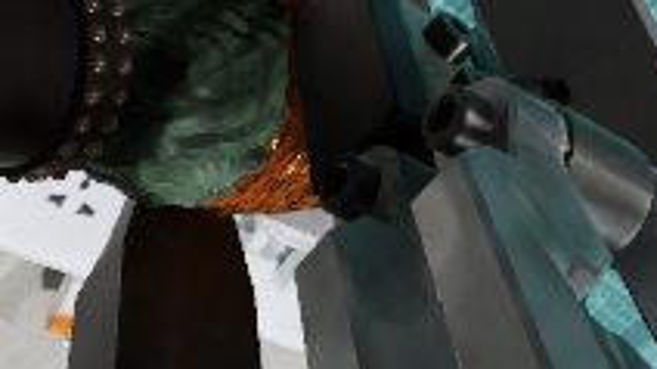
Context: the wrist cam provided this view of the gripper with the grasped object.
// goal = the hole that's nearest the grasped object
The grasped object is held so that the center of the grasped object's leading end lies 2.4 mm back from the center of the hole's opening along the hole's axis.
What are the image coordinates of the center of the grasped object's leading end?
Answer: [531, 92]
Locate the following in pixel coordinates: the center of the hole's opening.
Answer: [552, 92]
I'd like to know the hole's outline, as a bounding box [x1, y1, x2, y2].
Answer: [535, 75, 569, 110]
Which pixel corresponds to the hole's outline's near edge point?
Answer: [568, 99]
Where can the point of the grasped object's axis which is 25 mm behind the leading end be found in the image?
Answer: [477, 88]
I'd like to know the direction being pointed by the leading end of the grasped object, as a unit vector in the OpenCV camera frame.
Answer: [0.59, 0.14, 0.80]
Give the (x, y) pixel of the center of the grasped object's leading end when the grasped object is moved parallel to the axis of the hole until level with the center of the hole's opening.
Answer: [535, 93]
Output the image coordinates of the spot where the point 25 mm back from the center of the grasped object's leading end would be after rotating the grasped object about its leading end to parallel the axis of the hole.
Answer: [489, 75]
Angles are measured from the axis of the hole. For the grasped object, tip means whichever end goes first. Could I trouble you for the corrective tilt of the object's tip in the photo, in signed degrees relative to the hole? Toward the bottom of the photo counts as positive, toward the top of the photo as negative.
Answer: +8°
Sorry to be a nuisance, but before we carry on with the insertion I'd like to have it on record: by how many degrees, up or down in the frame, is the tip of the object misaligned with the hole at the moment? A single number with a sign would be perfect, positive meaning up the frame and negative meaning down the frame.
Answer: +8°
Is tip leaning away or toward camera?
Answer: toward
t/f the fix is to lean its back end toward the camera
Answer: true
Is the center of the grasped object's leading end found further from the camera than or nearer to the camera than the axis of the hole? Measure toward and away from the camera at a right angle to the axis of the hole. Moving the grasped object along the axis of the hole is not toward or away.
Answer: further
